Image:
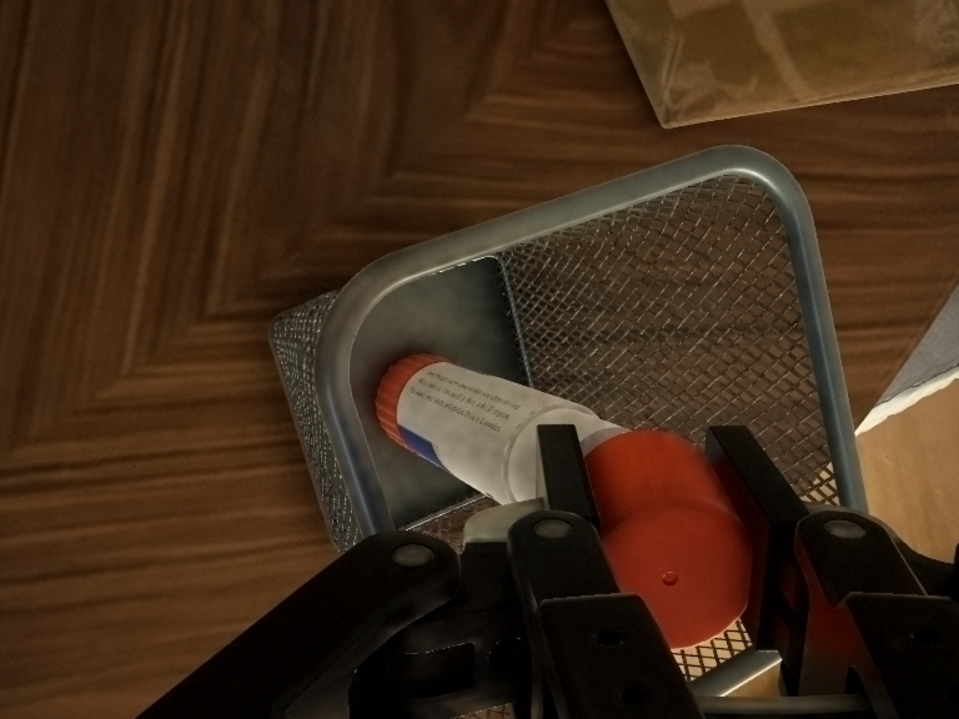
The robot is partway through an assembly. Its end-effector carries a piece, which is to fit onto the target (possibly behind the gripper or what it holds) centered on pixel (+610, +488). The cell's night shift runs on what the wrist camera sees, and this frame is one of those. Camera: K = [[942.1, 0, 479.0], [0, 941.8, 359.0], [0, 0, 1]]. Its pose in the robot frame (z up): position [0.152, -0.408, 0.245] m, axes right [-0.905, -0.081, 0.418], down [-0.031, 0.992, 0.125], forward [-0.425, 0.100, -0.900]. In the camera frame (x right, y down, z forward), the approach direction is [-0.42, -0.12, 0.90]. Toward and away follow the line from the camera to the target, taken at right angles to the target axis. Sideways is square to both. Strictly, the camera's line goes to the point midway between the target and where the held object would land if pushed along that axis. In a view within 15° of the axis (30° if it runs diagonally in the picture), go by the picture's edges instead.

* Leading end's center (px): (642, 499)
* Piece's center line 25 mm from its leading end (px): (669, 576)
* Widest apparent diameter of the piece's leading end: 154 px
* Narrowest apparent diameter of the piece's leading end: 136 px
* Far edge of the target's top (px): (655, 508)
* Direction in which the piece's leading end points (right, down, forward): [0.00, -0.32, 0.95]
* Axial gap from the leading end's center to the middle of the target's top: 11 mm
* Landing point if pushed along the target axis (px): (609, 484)

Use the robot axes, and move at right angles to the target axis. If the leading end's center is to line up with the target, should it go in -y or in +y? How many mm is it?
+y, 1 mm

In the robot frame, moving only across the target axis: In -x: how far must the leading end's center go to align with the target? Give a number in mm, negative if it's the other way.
0

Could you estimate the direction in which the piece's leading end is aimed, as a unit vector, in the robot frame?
[-0.40, -0.22, -0.89]

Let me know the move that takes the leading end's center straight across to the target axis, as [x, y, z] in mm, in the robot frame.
[-0.2, 0.6, 0.0]

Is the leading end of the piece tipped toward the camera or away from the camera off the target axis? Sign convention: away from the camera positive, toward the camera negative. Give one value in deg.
18

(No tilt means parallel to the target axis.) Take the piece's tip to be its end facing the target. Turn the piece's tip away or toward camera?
toward

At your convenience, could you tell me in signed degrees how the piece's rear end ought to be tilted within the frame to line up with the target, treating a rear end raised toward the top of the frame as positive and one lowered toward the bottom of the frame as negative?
+21°

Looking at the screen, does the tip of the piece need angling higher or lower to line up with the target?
Lower

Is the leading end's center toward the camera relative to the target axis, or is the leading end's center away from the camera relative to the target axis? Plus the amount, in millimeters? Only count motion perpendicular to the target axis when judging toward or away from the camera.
0 mm

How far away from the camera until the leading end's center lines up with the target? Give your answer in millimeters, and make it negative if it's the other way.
0
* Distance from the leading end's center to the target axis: 1 mm
